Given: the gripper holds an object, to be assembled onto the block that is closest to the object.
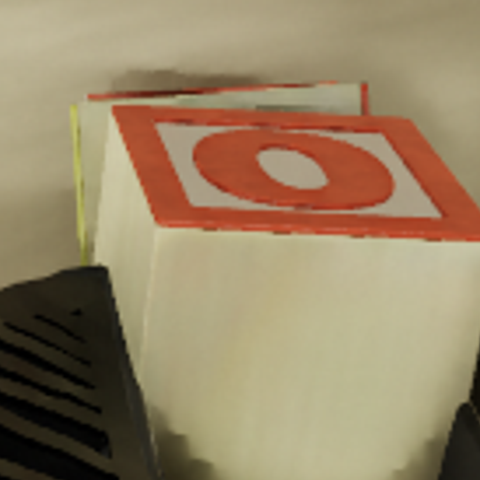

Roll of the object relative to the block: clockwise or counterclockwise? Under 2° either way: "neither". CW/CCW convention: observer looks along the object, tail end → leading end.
Clockwise
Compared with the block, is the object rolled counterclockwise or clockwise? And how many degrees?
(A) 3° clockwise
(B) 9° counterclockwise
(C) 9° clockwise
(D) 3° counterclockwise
C
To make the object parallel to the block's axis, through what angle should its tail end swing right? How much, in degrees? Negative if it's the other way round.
-10
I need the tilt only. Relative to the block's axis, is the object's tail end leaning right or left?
Right
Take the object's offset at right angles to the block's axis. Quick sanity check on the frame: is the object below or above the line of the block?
Below
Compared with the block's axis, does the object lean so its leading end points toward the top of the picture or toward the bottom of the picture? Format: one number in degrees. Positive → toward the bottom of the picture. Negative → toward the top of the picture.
-21
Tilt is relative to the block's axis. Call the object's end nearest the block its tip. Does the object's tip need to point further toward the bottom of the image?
Yes
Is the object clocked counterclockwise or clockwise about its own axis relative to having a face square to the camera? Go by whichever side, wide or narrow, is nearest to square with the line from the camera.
Clockwise
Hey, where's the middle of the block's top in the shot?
(227, 231)
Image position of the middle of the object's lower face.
(239, 252)
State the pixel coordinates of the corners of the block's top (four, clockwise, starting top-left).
(73, 104), (367, 82), (385, 362), (91, 376)
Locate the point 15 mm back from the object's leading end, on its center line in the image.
(271, 317)
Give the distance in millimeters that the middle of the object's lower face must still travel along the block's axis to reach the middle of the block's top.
Unclear from nearly end-on: about 0 to 20 mm. A look from the side would help.
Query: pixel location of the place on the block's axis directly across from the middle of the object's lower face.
(228, 235)
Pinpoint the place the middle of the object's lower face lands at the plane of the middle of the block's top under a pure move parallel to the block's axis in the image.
(238, 248)
